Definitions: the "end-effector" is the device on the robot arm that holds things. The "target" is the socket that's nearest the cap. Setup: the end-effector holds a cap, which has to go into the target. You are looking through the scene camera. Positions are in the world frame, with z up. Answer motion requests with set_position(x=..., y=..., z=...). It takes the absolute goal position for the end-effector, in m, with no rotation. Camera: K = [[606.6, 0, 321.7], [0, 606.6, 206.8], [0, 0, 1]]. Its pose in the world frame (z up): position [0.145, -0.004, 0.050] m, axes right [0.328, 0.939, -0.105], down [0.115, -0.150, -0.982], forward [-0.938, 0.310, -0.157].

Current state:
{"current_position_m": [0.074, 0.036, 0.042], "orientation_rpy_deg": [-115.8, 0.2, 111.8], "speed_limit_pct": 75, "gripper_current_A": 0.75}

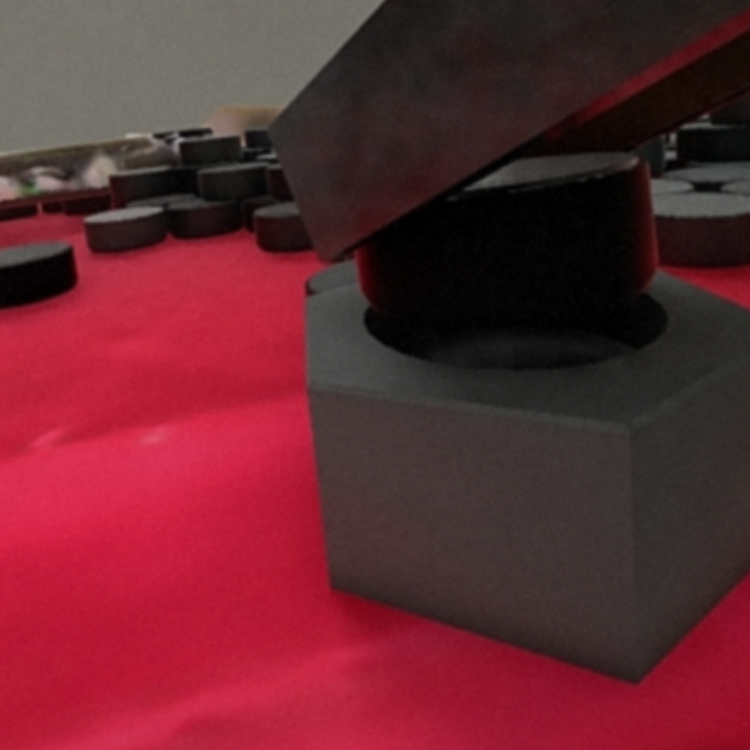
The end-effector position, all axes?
[0.074, 0.036, 0.042]
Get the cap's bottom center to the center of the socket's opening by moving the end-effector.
set_position(x=0.074, y=0.036, z=0.039)
